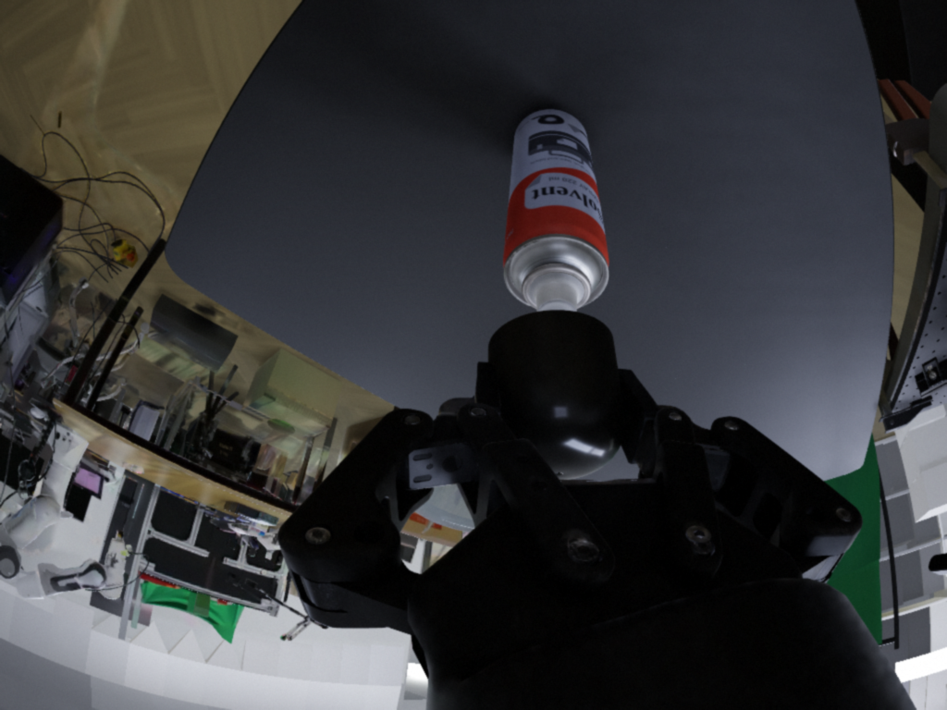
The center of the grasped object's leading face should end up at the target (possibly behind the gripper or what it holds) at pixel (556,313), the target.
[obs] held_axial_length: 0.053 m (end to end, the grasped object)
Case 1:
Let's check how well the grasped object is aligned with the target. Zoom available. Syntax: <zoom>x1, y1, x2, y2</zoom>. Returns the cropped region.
<zoom>440, 280, 670, 510</zoom>
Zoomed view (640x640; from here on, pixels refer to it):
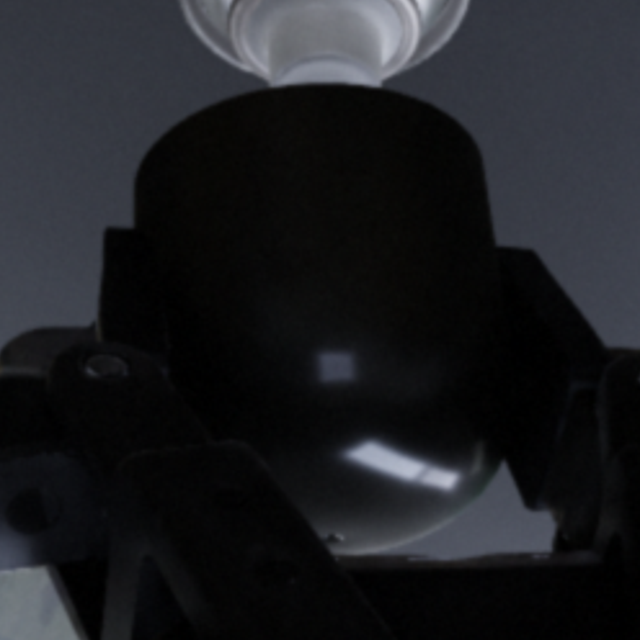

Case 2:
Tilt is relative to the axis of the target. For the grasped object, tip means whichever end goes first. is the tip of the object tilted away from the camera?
no

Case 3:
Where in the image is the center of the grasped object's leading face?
[309, 191]

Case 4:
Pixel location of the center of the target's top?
[325, 94]

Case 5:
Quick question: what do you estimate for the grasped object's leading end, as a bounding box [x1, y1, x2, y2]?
[133, 81, 483, 277]

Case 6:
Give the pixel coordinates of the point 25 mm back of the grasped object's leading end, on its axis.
[319, 343]

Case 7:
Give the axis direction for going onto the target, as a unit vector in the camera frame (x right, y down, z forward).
[0.11, -0.83, 0.55]

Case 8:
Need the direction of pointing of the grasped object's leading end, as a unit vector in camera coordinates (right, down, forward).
[0.04, -0.84, 0.54]

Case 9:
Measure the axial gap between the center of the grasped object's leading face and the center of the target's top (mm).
20.0

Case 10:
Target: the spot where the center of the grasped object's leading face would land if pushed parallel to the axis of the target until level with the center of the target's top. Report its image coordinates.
[310, 88]
